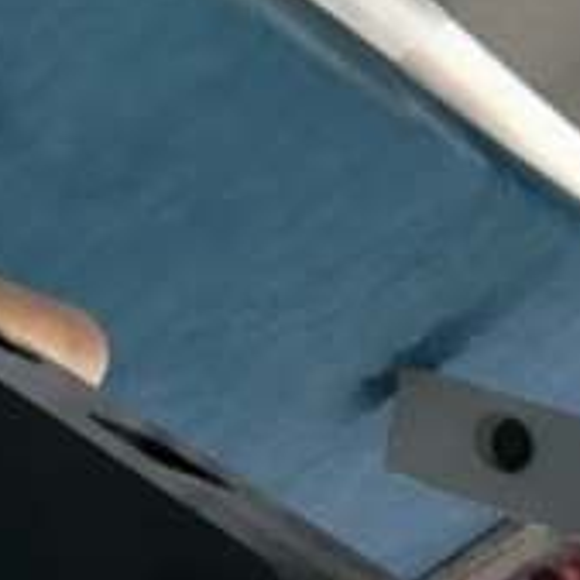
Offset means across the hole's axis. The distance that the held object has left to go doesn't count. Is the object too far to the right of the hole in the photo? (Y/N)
N

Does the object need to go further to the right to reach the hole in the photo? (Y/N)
Y

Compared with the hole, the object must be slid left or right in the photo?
Right

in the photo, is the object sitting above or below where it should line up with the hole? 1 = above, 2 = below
2

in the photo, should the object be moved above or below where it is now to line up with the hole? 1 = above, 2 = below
1
